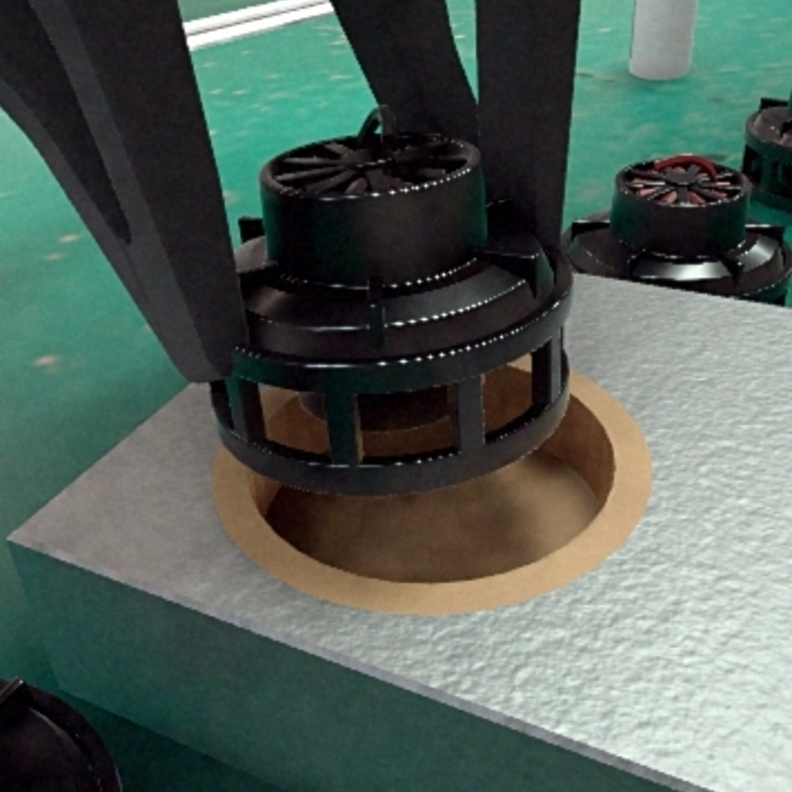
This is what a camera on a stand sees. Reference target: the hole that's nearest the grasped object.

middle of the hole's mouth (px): (429, 451)
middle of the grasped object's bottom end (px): (391, 393)
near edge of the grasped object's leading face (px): (392, 497)
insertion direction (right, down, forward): [0.05, 0.85, 0.53]
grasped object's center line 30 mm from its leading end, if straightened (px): (374, 124)
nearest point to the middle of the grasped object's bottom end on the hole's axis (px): (428, 416)

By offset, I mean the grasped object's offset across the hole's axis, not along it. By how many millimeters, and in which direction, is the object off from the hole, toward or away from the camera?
4.8 mm away from the camera

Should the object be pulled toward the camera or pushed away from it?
pulled

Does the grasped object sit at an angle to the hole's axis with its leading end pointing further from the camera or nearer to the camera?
nearer

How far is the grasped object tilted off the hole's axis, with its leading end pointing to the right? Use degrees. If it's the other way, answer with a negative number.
2

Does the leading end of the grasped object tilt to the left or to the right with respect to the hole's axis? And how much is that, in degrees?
right, 2 degrees
